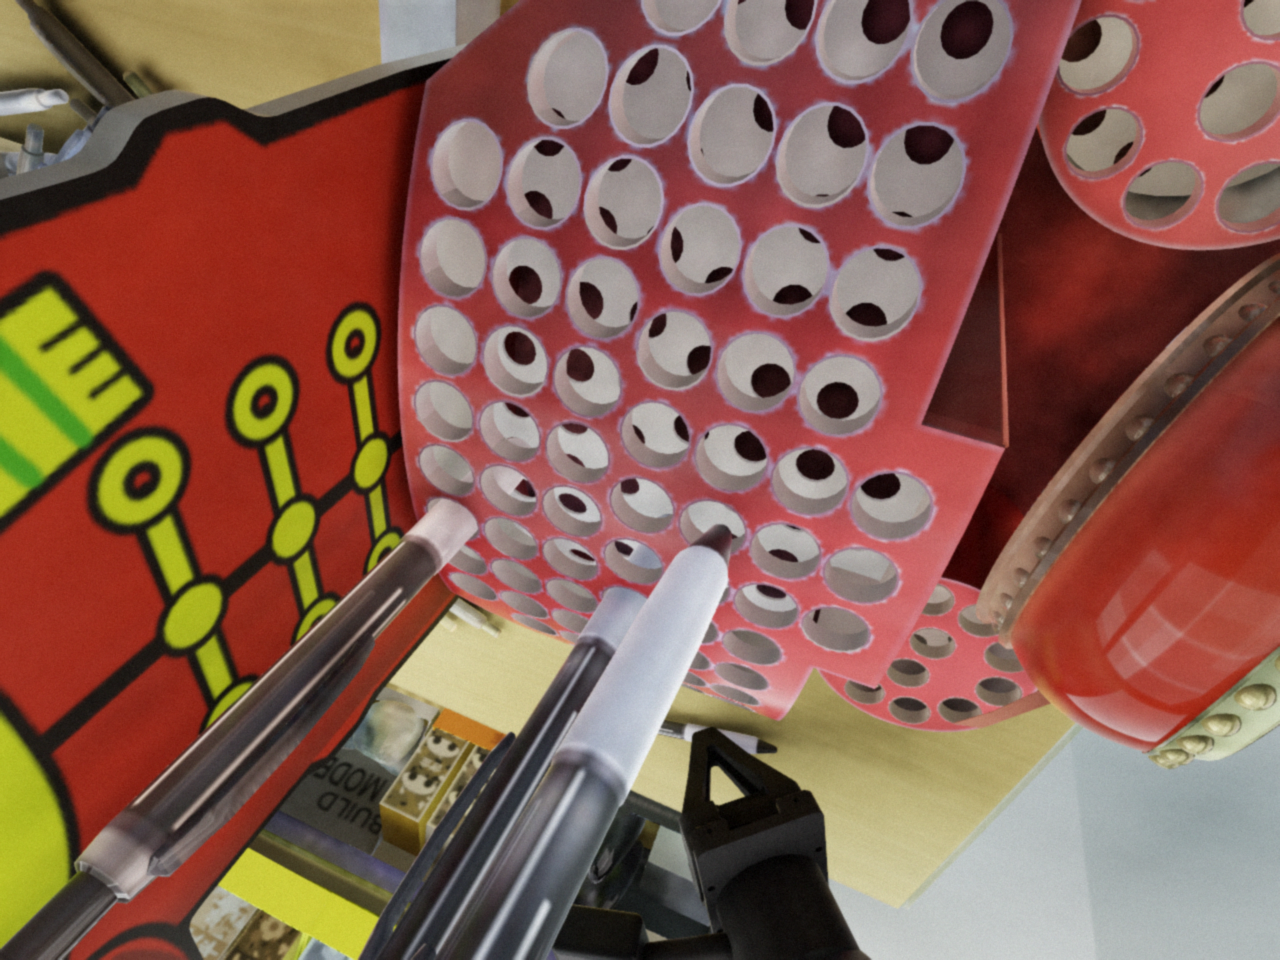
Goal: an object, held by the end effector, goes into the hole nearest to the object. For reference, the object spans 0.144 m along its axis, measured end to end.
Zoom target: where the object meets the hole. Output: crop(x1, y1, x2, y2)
crop(610, 400, 860, 650)
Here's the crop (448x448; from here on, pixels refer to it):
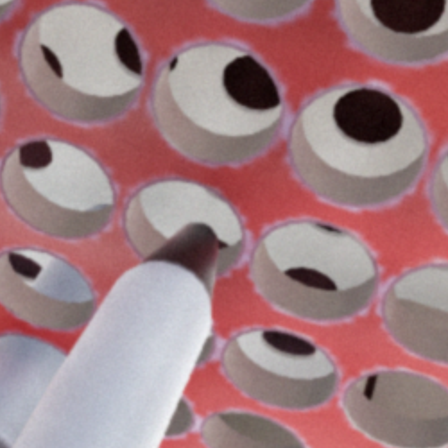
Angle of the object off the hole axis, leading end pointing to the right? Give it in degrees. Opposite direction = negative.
3
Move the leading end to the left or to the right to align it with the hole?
Left
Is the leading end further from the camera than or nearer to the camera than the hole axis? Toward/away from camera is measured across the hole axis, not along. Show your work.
Leading end at (202, 232), hole at (182, 229)
Gap along the axis ≈ 2.2 mm
Pushed straight in, it lands at (208, 219)
Its miss has a component of 19.1 px nearer to the camera
Scale that way ≈ 7.06 px/mm
Offset = 19.1 / 7.06 = 2.7 mm
So: Nearer
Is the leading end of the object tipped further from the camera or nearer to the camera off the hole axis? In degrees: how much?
Further, 2°
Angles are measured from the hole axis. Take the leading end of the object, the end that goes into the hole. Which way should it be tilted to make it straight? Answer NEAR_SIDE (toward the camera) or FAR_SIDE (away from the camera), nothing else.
NEAR_SIDE
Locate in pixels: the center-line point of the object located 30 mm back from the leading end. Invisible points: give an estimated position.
(101, 420)
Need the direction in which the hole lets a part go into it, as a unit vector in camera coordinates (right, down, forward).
[0.35, -0.55, 0.76]
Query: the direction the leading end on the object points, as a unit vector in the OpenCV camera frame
[0.38, -0.50, 0.78]
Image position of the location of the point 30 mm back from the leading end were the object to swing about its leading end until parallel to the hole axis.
(114, 438)
